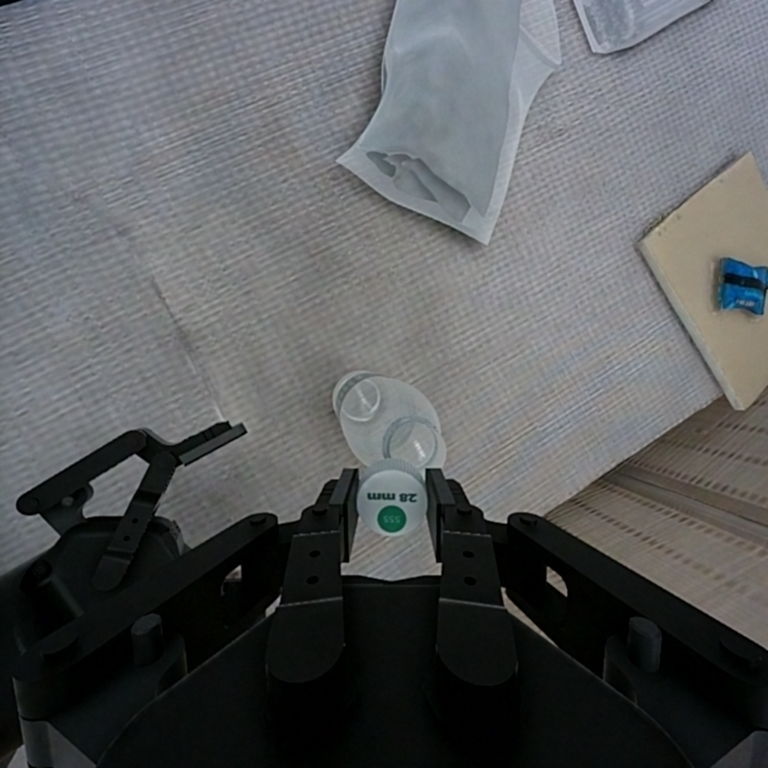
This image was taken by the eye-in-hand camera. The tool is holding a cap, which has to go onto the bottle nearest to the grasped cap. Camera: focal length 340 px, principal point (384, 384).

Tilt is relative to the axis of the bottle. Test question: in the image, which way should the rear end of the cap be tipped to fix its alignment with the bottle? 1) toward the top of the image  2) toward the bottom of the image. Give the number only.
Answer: 1
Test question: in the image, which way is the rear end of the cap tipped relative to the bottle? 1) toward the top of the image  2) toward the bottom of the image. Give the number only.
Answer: 2
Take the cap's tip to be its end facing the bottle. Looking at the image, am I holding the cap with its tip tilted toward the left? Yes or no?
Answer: No
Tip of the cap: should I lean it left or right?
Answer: Left.
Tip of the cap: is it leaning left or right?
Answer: Right.
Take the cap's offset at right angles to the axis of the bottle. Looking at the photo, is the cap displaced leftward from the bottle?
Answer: Yes
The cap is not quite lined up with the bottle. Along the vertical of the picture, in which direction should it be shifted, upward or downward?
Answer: Upward
